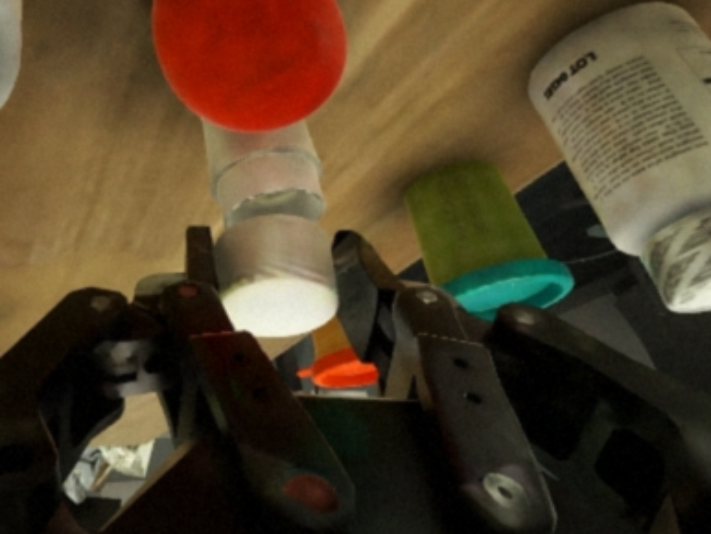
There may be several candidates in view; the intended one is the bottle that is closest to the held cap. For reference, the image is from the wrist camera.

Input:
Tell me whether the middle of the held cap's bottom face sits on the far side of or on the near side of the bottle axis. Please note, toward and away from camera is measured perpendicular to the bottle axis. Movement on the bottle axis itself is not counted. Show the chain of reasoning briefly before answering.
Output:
Leading end at (270, 249), bottle at (274, 217)
Gap along the axis ≈ 8.5 mm
Pushed straight on, it lands at (265, 224)
Its miss has a component of 4.6 px to the far side
Scale that way ≈ 1.65 px/mm
Offset = 4.6 / 1.65 = 2.8 mm
So: Far side

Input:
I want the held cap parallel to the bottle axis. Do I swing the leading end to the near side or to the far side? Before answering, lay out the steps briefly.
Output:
Leading end at (270, 249)
20 mm back along its center line: (277, 312)
If it were straight, that would be at (284, 315)
The difference has a component of 3.9 px to the near side
At about 1.29 px/mm, that's 3.9 / 1.29 = 3.0 mm
Its tail end leans asin(3.0 / 20) = 9° that way, so its leading end points to the far side
So: Near side
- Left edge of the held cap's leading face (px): (213, 257)
